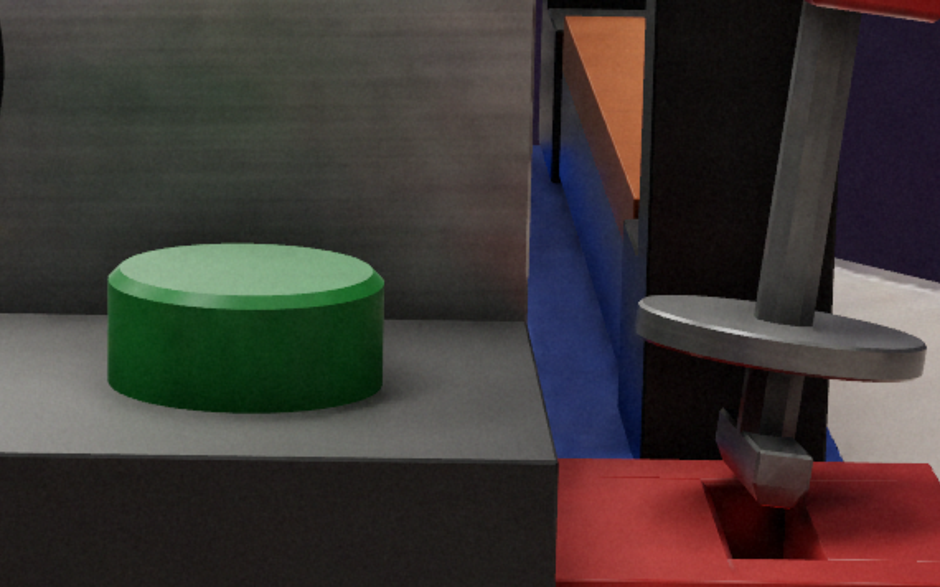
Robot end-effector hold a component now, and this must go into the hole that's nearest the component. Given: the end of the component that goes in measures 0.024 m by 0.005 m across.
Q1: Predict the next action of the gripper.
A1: Tilt the component's upper end 6° to the left and 6° nearer to the camera, pivoting on its bottom. Twist it 2° clockwise, as seen from its upper end. Shift the component 3.3 mm nearer to the camera. Then push it straight in.
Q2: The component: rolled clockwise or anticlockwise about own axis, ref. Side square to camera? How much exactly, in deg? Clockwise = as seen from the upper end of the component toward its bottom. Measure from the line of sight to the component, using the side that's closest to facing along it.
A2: anticlockwise, 10°
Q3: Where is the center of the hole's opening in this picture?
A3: (762, 517)
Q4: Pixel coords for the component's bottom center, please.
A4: (757, 486)
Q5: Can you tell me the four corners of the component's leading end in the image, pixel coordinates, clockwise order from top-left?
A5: (714, 460), (762, 467), (802, 512), (751, 505)
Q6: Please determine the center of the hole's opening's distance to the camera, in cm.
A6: 40.6 cm
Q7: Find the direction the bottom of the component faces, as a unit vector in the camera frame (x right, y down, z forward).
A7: [-0.15, 0.98, 0.17]
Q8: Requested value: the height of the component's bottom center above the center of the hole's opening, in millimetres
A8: 2.1 mm
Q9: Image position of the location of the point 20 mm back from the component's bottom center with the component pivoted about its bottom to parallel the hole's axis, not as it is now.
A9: (766, 267)
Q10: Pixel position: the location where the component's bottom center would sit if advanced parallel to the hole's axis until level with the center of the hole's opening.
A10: (756, 508)
